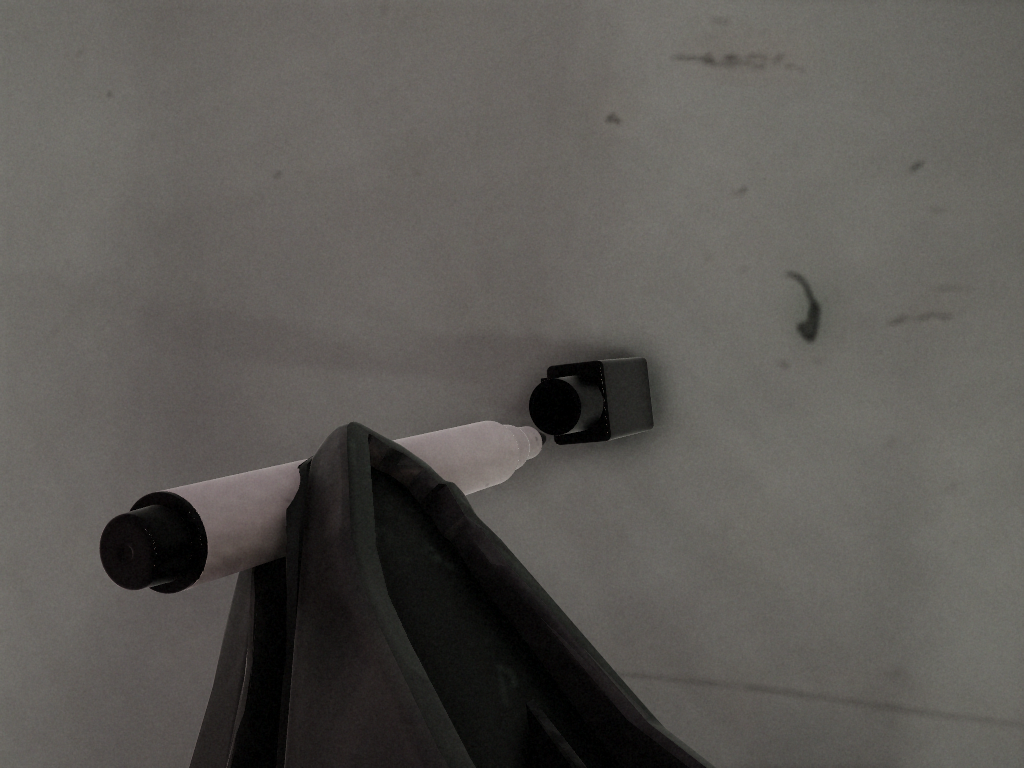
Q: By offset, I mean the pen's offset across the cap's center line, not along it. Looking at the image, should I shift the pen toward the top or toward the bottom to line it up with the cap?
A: Shift it toward the top of the image.

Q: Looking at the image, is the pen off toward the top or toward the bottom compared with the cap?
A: It's off toward the bottom of the image.

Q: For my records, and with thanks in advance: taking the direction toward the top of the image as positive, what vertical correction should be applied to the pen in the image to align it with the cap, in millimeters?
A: +4.5 mm
